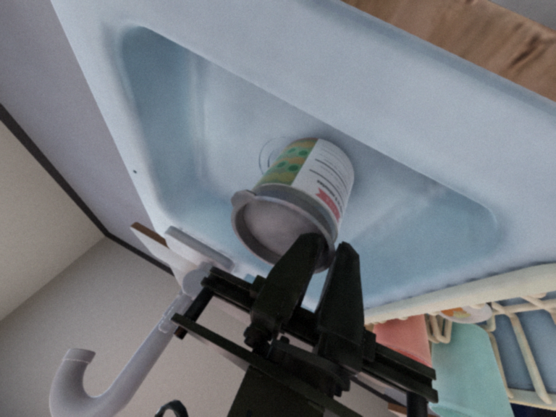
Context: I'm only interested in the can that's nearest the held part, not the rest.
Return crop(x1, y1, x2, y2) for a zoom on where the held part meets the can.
crop(220, 110, 400, 290)
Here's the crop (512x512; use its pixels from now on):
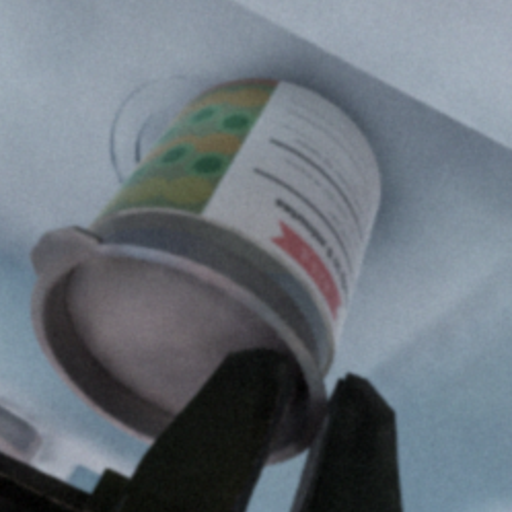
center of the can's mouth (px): x=193, y=319
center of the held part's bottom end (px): x=185, y=336
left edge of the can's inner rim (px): x=76, y=258
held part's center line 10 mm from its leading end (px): x=168, y=370
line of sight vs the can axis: 54 degrees
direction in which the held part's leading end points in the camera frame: [0.39, -0.63, 0.67]
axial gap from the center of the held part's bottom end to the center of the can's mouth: 4.8 mm
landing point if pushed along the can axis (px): x=193, y=321
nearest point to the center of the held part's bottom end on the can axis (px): x=185, y=334
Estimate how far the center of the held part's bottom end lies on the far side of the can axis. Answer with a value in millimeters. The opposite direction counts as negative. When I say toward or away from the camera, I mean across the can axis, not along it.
0.8
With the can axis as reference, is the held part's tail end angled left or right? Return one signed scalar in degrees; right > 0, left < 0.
0
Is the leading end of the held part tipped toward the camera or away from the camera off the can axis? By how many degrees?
away, 4 degrees
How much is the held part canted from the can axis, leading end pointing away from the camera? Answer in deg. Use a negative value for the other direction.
4
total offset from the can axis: 0.8 mm
